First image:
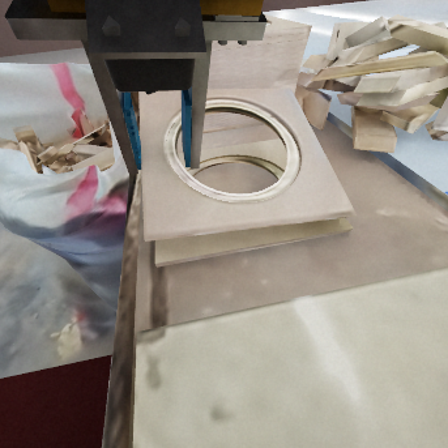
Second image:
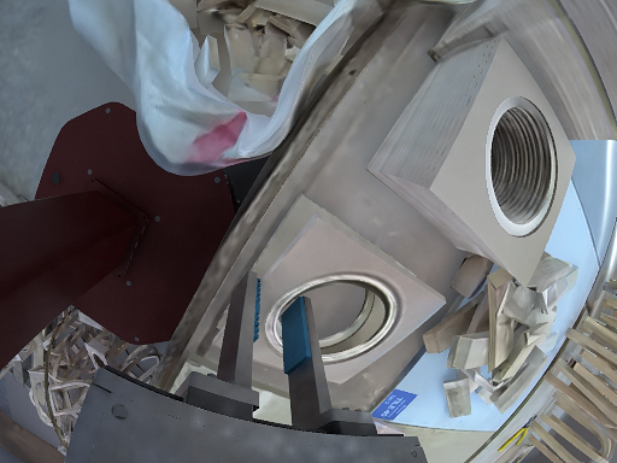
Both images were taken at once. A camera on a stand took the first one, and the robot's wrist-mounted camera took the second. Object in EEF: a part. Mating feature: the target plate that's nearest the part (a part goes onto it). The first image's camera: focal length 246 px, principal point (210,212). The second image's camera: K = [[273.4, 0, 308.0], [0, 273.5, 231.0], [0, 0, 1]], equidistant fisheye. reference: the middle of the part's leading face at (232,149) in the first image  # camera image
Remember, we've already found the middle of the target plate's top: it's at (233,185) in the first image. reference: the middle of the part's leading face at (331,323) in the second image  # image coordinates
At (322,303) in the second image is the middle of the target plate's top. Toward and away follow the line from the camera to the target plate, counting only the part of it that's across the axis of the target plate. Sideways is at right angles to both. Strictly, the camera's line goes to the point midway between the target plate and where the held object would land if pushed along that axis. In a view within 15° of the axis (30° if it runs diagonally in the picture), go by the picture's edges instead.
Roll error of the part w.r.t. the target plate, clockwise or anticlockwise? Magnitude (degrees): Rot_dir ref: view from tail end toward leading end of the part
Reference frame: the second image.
0°
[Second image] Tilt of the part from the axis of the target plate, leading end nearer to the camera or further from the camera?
nearer
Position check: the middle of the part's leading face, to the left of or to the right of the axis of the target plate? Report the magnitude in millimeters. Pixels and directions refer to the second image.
0.9 mm left
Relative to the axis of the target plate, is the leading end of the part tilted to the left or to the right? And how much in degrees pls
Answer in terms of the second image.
12° right
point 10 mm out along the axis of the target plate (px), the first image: (233,174)
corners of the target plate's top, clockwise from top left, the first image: (154,156), (280,138), (354,228), (154,264)
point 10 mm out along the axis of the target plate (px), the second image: (325,309)
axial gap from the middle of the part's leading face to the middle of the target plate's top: 31.5 mm
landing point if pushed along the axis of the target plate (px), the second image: (321,304)
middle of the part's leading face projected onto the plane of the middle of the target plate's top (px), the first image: (233,185)
